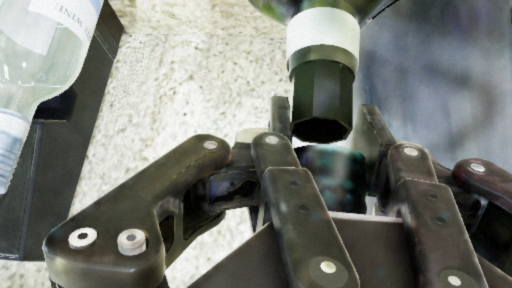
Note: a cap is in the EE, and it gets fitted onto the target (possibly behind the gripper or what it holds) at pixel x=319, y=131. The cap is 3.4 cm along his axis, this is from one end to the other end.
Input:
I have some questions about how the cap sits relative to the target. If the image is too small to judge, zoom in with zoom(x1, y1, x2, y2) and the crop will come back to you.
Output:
zoom(260, 90, 410, 240)
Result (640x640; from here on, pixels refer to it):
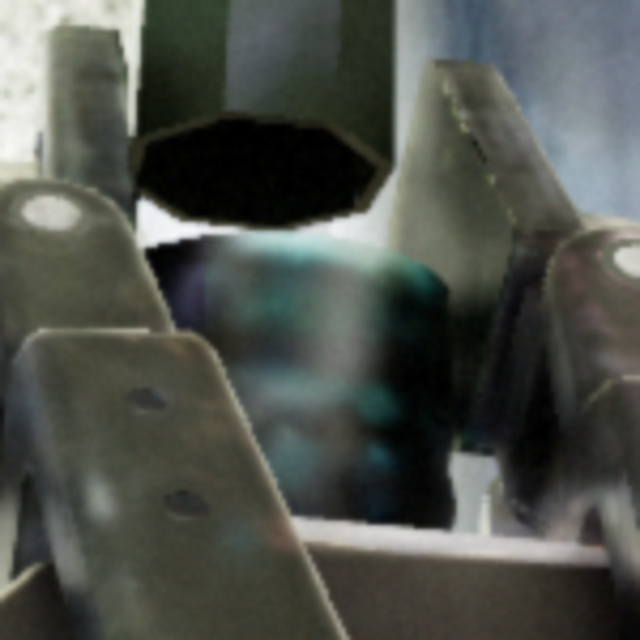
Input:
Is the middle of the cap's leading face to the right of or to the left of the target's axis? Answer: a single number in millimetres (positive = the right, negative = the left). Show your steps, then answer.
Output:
Leading end at [270, 300], target at [254, 176]
Gap along the axis ≈ 13.4 mm
Pushed straight on, it lands at [274, 165]
Its miss has a component of 19.5 px to the right
Scale that way ≈ 10.92 px/mm
Offset = 19.5 / 10.92 = 1.8 mm
=> 1.8
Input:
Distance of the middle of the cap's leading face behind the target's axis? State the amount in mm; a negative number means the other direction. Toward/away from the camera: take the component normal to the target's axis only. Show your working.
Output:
Leading end at [270, 300], target at [254, 176]
Gap along the axis ≈ 13.4 mm
Pushed straight on, it lands at [274, 165]
Its miss has a component of 11.1 px toward the viewer
Scale that way ≈ 4.82 px/mm
Offset = 11.1 / 4.82 = 2.3 mm
=> -2.3
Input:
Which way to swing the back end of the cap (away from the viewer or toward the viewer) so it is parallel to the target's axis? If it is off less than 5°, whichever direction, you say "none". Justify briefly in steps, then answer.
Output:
If it were straight, the cap would be seen about 68° from end-on
It's seen about 69° from end-on
Its back end leans 69 - 68 = 1° away from the viewer, so its leading end points toward the viewer
=> none
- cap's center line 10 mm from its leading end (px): [268, 407]
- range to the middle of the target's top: 16.3 cm
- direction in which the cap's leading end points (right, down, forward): [0.08, -0.92, 0.39]
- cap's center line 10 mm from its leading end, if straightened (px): [266, 407]
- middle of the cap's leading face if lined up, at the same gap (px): [249, 309]
